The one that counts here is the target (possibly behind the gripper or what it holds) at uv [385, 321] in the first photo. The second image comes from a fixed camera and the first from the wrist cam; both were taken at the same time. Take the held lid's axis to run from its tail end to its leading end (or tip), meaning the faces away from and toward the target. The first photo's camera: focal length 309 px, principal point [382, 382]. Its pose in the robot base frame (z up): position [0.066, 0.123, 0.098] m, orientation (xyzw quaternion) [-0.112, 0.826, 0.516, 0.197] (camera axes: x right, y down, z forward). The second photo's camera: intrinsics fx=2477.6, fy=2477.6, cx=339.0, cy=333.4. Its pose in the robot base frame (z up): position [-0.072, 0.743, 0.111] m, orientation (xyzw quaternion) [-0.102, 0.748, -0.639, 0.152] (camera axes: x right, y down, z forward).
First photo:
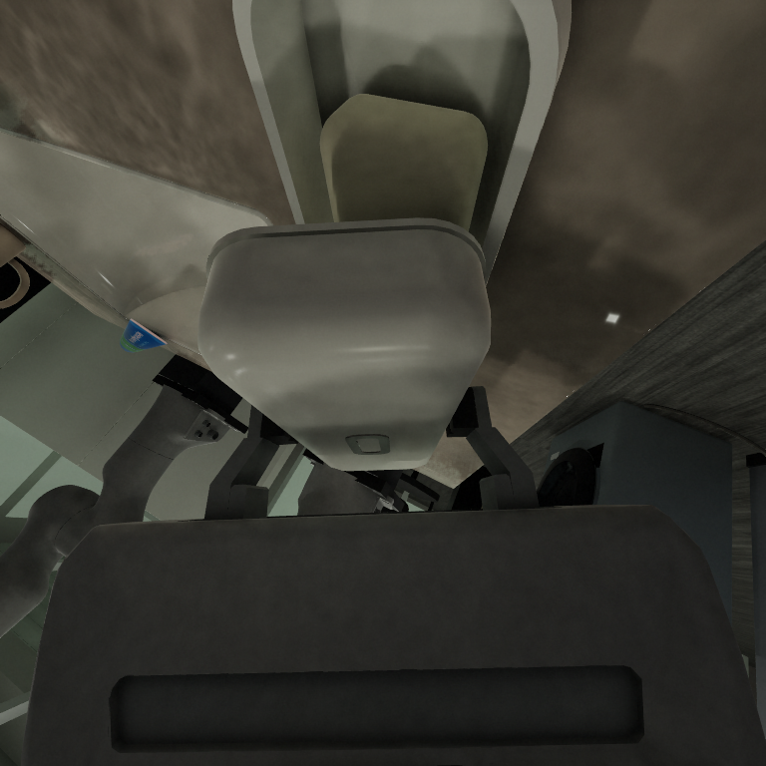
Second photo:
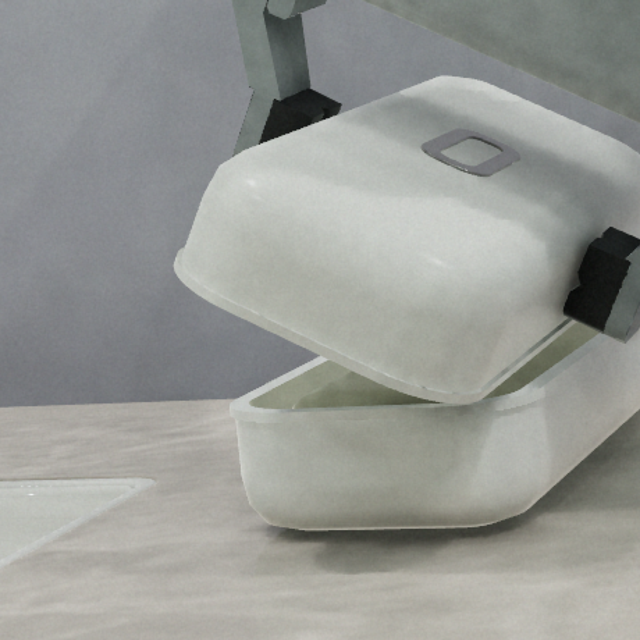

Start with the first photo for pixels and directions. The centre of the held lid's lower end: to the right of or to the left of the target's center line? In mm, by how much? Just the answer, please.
Right, 6.8 mm
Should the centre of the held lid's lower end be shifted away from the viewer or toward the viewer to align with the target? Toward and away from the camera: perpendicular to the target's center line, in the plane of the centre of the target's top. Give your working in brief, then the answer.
The first photo: leading end at [369, 382], target at [385, 321]
The second photo: leading end at [427, 266], target at [452, 346]
Let g be the gap along the axis, d the offset away from the first photo's camera, and s the offset to the right in the first photo
s ≈ 6.8 mm
In the first photo it looks 25.6 mm out along the axis: 0.84 g + 0.54 d - 0.02 s = 25.6
In the second photo it looks 17.5 mm out along the axis: 0.99 g - 0.12 d - 0.09 s = 17.5
Solving: g = 20.3 mm, d = 16.2 mm
Final answer: Toward
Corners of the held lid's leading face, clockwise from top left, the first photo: [172, 231], [504, 213], [428, 428], [329, 432]
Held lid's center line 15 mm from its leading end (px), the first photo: [369, 416]
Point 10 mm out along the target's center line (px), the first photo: [374, 340]
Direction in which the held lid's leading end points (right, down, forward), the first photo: [-0.03, -0.91, 0.40]
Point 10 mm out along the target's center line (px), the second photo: [448, 302]
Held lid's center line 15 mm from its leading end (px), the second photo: [451, 203]
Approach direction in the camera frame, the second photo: [0.10, 0.99, 0.14]
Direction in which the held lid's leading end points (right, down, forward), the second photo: [-0.33, 0.88, 0.33]
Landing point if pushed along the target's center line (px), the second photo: [436, 359]
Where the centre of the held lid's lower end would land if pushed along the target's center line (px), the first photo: [389, 346]
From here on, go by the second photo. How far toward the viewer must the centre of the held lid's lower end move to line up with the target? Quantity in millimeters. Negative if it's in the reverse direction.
-17.0
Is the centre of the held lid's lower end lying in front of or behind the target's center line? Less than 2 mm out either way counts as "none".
In front
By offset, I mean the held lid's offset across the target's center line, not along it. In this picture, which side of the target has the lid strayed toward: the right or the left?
It has strayed toward the left.
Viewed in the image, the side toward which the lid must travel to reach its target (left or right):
Right
